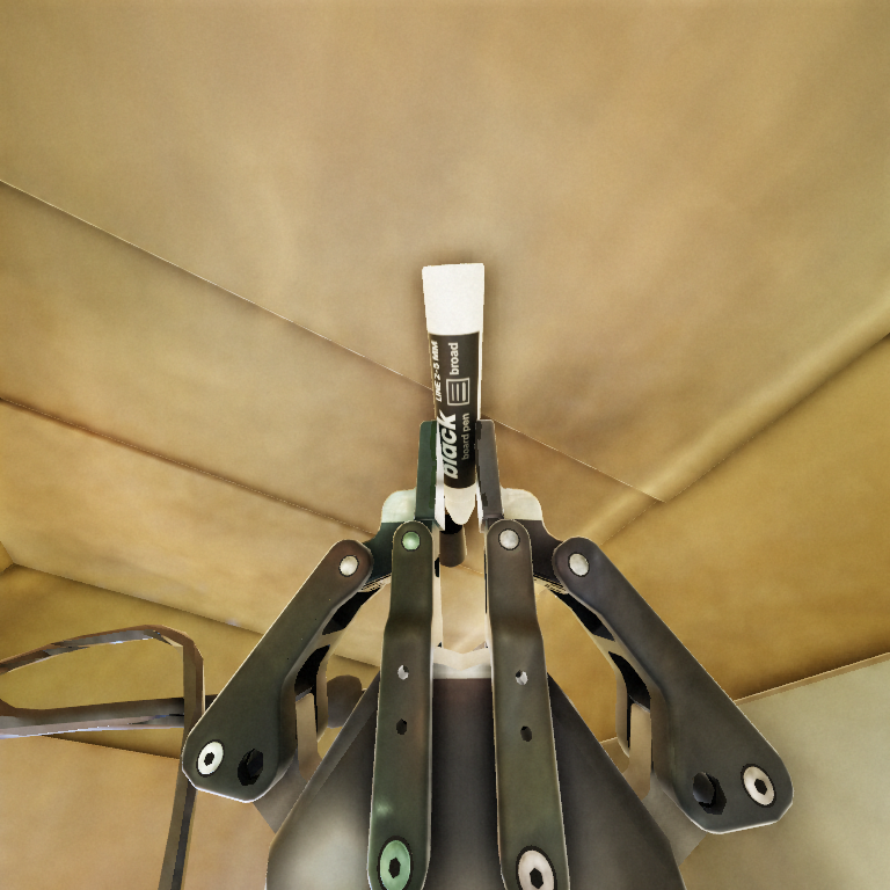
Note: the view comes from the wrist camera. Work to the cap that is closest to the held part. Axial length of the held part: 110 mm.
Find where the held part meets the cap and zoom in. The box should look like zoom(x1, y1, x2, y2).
zoom(360, 400, 520, 560)
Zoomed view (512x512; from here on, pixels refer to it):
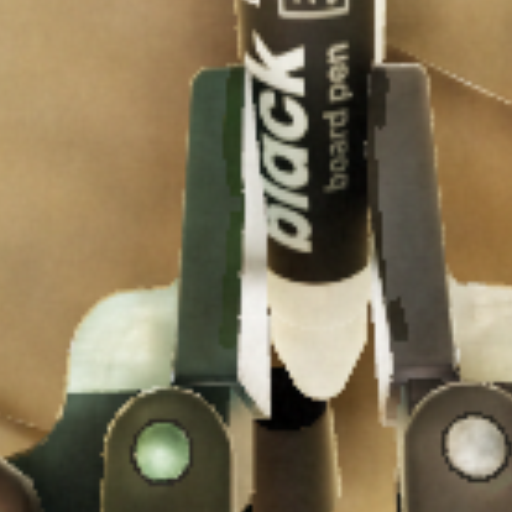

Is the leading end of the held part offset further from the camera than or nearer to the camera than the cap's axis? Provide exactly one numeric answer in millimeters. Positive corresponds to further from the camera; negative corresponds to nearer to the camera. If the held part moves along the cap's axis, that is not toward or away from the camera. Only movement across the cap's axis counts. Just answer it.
-4

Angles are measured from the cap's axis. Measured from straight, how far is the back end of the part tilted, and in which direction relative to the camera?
3.6°, toward the camera

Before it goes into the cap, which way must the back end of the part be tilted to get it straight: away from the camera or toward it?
The back end must be tilted 3.6° away from the camera.
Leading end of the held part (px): (320, 378)
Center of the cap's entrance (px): (284, 398)
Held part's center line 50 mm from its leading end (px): (312, 117)
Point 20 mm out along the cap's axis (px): (281, 308)
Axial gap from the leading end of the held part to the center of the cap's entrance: 8 mm
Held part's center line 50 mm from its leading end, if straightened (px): (318, 104)
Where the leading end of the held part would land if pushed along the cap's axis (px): (320, 414)
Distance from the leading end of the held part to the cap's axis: 7 mm
